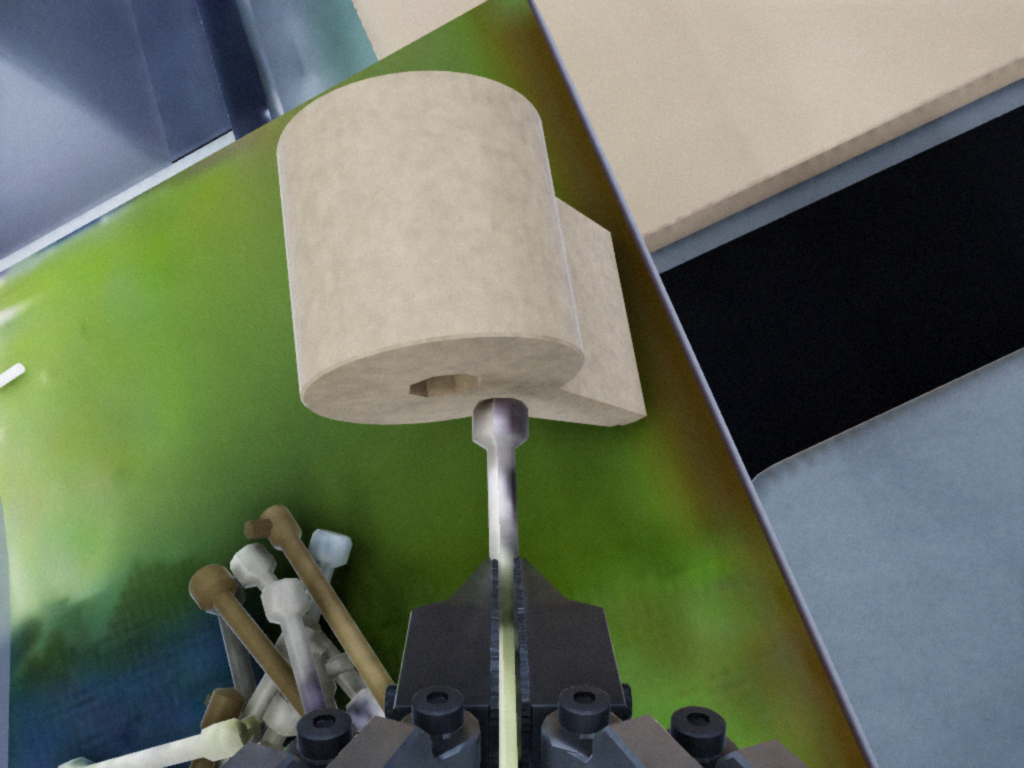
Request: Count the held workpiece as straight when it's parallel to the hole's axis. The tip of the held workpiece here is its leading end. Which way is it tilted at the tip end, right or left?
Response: right
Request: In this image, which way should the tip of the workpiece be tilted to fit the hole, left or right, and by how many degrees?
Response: Left, 6.9 degrees
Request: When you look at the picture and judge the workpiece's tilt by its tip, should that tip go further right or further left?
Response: The tip should go further left.
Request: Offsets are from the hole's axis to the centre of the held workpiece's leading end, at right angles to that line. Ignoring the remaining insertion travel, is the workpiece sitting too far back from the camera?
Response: No.
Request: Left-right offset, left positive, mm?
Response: -9.9 mm
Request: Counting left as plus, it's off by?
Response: -9.9 mm
